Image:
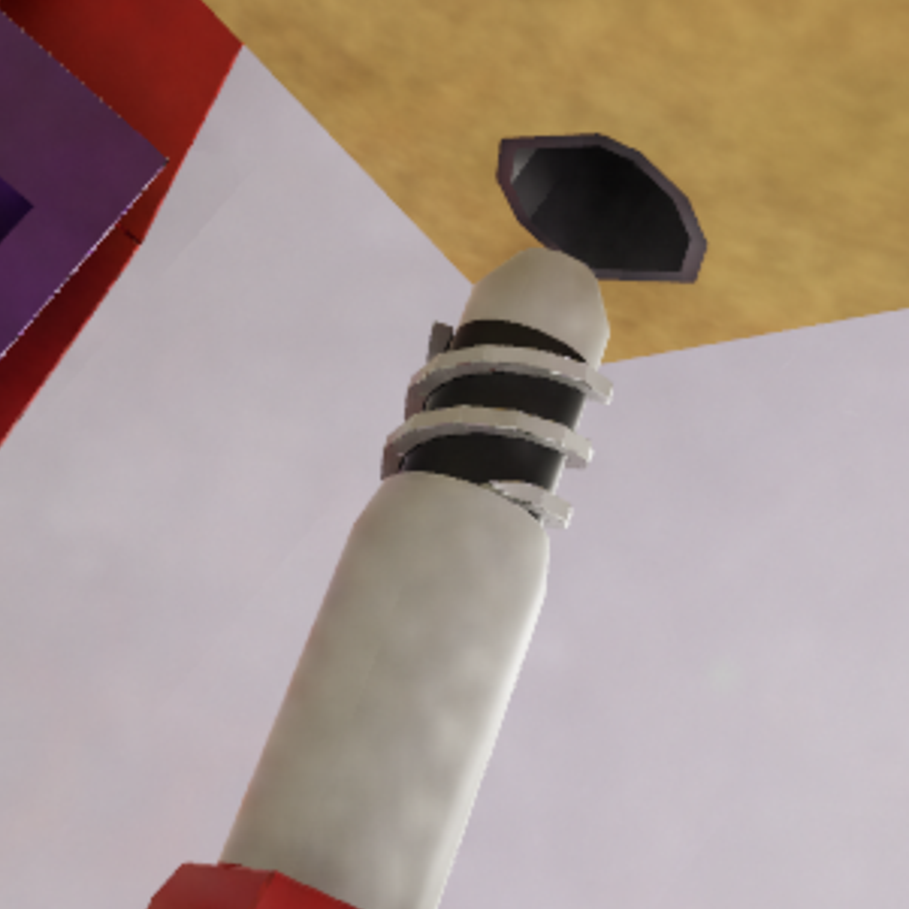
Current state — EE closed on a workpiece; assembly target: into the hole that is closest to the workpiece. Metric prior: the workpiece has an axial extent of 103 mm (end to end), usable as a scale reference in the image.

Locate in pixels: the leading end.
[555, 271]

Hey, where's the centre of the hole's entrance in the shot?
[598, 210]

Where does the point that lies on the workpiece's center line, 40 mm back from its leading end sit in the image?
[373, 762]

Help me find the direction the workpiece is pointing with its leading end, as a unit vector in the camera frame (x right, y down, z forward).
[0.35, -0.86, 0.37]

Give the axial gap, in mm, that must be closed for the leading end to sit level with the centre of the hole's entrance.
6 mm

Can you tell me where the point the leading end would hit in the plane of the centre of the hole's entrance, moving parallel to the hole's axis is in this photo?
[597, 211]

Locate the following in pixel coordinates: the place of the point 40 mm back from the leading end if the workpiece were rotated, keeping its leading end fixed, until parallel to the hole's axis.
[258, 695]

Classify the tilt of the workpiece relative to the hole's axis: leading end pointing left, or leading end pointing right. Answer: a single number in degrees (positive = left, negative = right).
12.8
